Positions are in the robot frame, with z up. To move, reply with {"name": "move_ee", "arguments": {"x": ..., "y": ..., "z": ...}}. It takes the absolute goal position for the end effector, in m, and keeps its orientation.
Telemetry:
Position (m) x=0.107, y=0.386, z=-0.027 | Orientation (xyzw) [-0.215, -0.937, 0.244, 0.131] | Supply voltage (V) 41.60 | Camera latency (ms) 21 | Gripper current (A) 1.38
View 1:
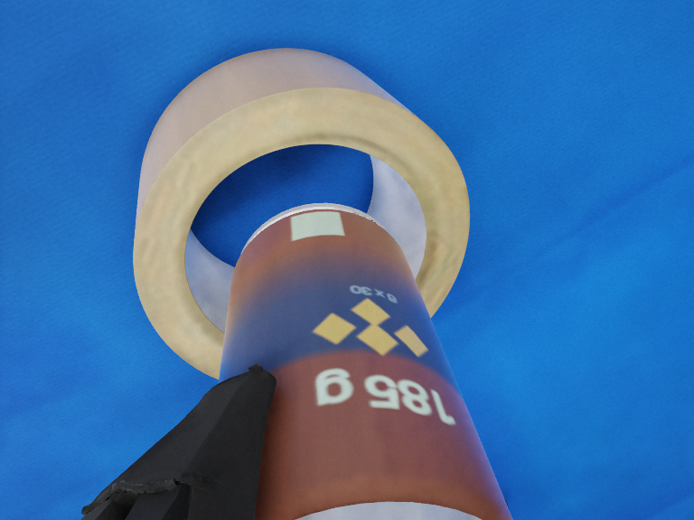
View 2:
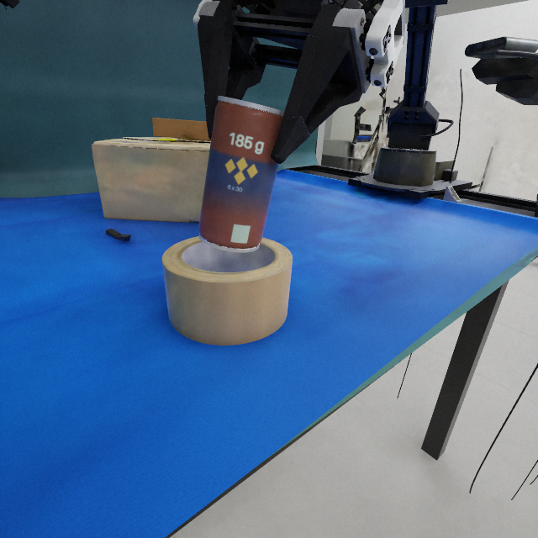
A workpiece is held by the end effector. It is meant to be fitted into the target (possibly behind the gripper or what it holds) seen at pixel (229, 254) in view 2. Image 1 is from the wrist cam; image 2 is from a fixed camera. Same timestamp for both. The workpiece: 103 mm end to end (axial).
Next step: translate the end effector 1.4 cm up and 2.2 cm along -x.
{"name": "move_ee", "arguments": {"x": 0.085, "y": 0.386, "z": -0.013}}
